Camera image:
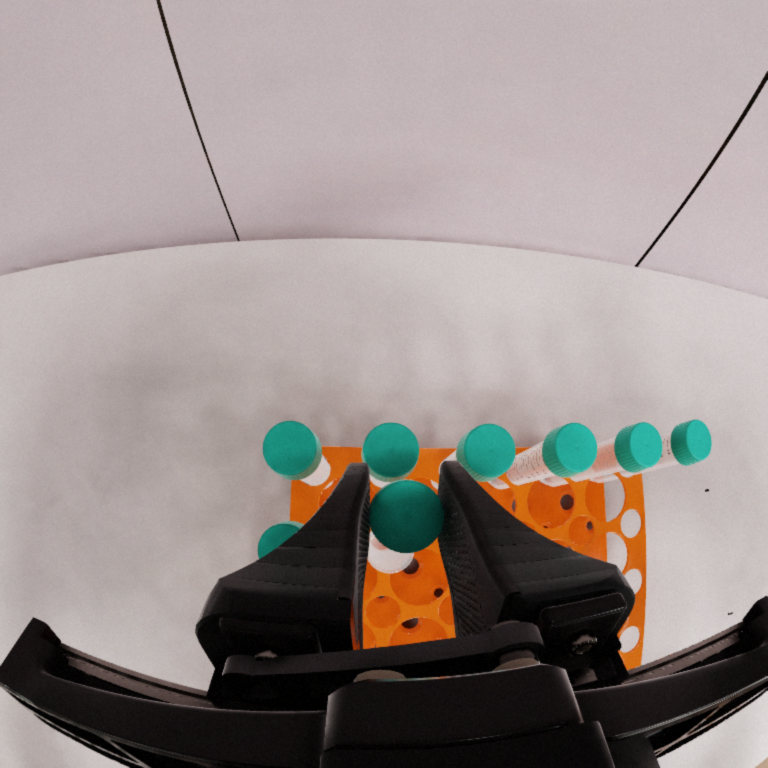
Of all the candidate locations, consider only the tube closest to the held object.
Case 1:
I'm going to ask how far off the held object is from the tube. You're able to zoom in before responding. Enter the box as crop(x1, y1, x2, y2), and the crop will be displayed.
crop(280, 350, 490, 560)
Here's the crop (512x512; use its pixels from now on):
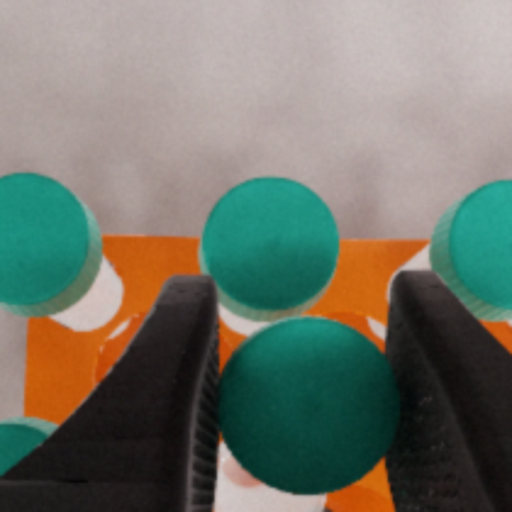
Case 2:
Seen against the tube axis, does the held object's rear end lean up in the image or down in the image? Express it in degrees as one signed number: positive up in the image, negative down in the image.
-2
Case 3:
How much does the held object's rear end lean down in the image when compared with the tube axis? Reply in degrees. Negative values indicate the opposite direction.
2
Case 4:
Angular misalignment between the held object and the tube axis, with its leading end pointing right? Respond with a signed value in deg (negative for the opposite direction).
2
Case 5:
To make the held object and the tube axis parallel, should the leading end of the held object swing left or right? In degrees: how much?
Left, 2°
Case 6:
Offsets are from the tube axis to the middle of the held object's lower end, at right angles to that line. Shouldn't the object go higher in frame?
No
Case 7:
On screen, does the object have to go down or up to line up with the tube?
Down
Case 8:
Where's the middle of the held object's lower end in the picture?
(305, 403)
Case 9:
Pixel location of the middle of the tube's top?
(268, 487)
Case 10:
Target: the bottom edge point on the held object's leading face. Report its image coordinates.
(305, 491)
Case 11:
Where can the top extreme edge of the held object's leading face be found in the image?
(304, 315)
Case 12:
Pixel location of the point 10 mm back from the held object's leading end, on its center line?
(309, 406)
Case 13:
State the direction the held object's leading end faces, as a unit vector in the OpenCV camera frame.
[0.00, 0.30, 0.95]
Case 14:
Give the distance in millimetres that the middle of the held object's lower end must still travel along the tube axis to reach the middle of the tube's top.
Can't tell exactly when looking along the axis: about 17 to 31 mm. A side view would help.
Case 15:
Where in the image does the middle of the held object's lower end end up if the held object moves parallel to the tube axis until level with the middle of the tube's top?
(292, 404)
